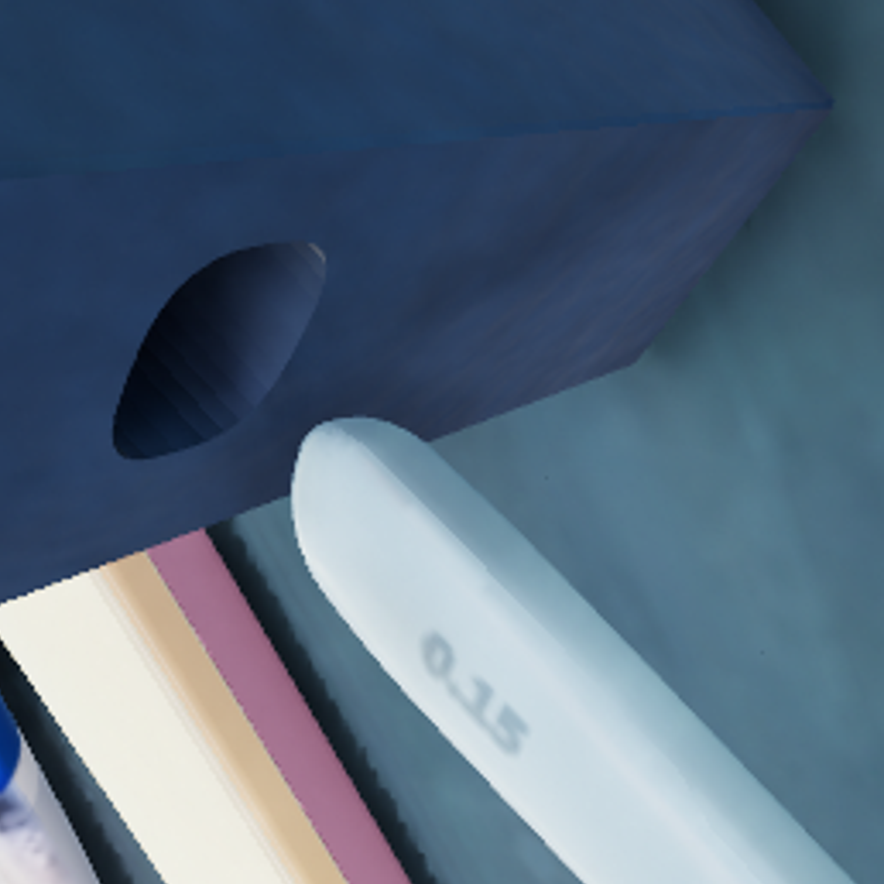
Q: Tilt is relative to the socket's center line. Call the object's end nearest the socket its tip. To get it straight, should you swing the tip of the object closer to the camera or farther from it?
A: closer
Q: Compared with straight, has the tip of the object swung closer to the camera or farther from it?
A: farther
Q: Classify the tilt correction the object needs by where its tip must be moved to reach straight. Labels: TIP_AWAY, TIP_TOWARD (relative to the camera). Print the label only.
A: TIP_TOWARD
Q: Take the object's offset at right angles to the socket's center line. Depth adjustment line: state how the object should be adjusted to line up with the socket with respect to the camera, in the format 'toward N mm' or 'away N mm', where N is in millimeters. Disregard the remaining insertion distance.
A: toward 9 mm
